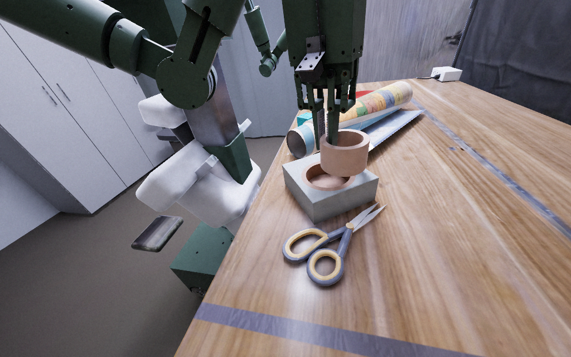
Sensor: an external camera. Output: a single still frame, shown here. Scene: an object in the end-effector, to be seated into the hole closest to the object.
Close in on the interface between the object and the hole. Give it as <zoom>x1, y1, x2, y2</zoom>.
<zoom>250, 90, 380, 220</zoom>
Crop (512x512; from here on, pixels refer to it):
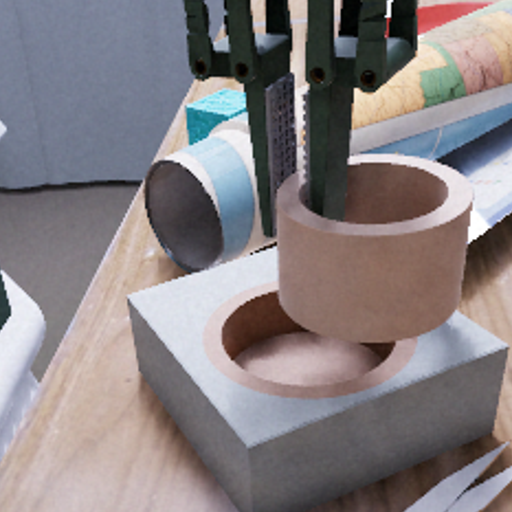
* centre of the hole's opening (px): (306, 331)
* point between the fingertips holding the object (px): (303, 223)
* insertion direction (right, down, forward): [0.13, 0.81, 0.58]
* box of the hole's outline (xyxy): [220, 286, 396, 385]
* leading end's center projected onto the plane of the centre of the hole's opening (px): (364, 327)
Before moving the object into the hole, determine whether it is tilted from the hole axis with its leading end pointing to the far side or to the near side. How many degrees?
0°
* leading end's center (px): (366, 292)
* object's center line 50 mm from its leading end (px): (371, 191)
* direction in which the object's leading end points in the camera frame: [0.13, 0.81, 0.58]
